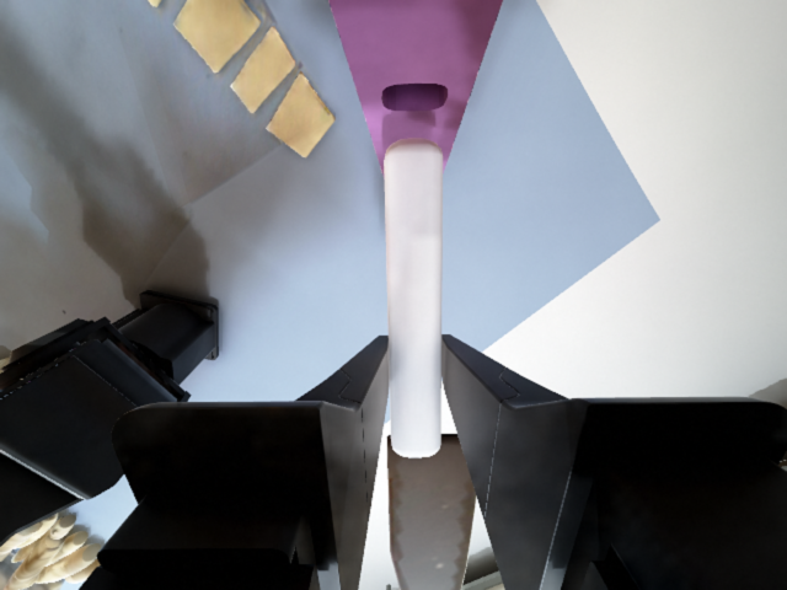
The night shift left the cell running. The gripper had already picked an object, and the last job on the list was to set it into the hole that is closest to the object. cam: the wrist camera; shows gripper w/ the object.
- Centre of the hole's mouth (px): (414,98)
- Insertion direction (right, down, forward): [-0.01, -0.99, -0.10]
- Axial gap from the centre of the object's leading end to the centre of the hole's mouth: 11 mm
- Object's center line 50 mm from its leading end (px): (414,286)
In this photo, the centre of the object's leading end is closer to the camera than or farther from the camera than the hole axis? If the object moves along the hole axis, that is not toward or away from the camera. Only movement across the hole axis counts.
Farther
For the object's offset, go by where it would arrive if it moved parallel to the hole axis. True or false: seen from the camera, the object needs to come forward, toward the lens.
True
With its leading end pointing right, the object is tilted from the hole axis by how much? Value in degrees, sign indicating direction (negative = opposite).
0.0
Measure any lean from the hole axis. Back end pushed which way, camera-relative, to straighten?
Toward the camera.
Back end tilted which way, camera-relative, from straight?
Away from the camera.
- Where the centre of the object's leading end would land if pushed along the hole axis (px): (412,105)
